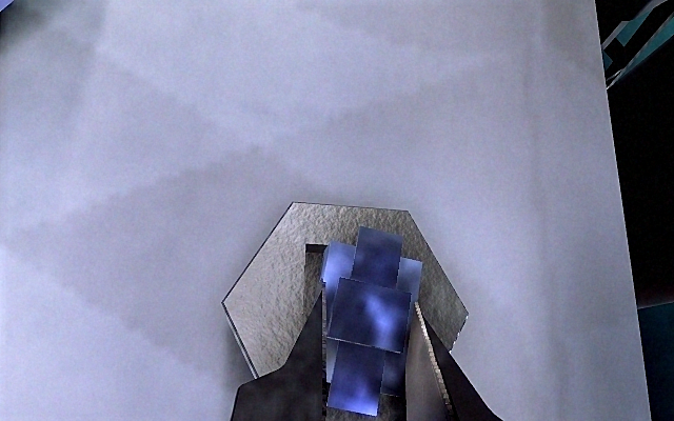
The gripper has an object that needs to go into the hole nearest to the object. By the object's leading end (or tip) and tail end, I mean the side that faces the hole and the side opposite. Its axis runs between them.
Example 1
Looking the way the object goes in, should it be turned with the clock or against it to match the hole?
Against it

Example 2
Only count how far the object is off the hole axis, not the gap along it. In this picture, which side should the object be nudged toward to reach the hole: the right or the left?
It should be nudged toward the left.

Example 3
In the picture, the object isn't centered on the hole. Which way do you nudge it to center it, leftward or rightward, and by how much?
Leftward, 1.0 mm

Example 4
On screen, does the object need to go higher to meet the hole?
Yes

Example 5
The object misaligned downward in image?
Yes
